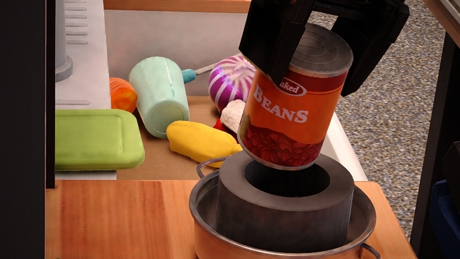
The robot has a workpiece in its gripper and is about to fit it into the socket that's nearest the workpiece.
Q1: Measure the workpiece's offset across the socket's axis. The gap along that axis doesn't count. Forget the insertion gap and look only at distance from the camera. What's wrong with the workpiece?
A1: Too far from the camera.
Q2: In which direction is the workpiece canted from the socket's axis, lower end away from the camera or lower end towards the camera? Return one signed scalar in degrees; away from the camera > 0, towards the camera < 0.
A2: 11
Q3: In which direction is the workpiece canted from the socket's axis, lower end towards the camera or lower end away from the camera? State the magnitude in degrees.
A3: away, 11°
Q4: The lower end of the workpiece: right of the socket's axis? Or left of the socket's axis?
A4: left
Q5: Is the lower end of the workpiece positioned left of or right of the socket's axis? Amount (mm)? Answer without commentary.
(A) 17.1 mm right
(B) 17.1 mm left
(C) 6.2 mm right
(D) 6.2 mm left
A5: D
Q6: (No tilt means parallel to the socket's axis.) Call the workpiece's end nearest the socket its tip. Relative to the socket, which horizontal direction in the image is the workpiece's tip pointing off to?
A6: Left
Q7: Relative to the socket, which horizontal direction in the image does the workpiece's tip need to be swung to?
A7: Right
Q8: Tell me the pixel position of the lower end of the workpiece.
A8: (278, 142)
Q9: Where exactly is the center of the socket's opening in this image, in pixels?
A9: (286, 175)
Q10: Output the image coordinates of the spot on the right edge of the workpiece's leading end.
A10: (319, 153)
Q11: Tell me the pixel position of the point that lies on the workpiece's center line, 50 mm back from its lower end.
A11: (303, 64)
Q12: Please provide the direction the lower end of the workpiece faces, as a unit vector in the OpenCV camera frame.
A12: [-0.22, 0.77, 0.59]
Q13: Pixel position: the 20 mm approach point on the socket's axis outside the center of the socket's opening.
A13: (290, 141)
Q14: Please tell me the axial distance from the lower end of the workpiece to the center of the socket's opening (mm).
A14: 17.1 mm
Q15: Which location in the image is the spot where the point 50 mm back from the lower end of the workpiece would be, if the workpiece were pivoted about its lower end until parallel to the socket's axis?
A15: (287, 53)
